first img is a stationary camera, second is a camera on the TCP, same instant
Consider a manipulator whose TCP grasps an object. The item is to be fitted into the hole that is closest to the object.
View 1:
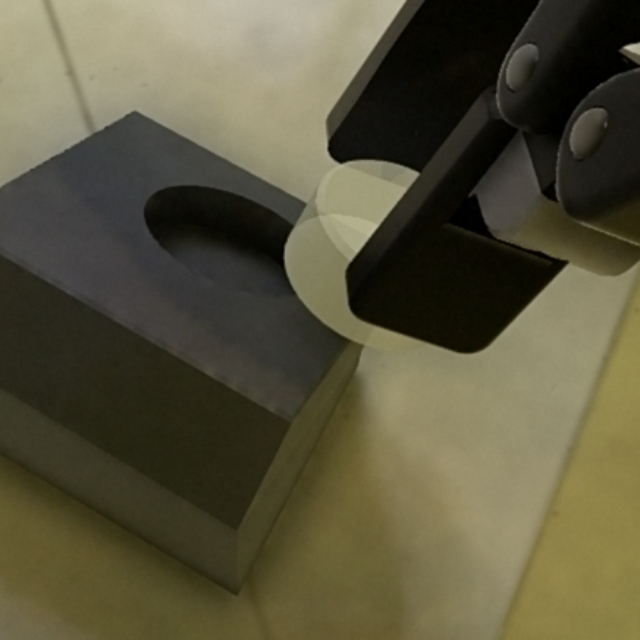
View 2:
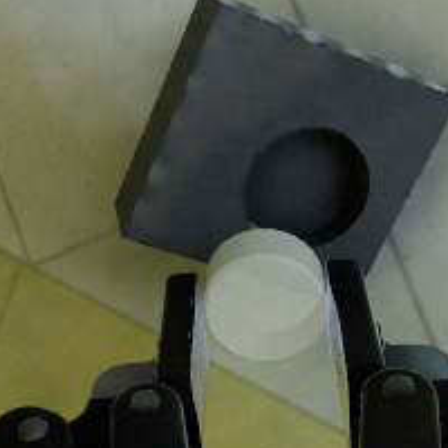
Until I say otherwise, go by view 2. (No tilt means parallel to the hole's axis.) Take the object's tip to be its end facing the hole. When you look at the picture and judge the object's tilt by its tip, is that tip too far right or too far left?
The tip is too far right.
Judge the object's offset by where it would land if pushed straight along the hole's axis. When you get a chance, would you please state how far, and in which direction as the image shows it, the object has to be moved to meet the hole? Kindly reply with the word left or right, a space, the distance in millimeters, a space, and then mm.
right 10.6 mm
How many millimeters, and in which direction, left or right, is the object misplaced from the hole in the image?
10.6 mm, left
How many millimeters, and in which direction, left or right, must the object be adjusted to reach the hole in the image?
10.6 mm, right
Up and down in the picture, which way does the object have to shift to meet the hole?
Up
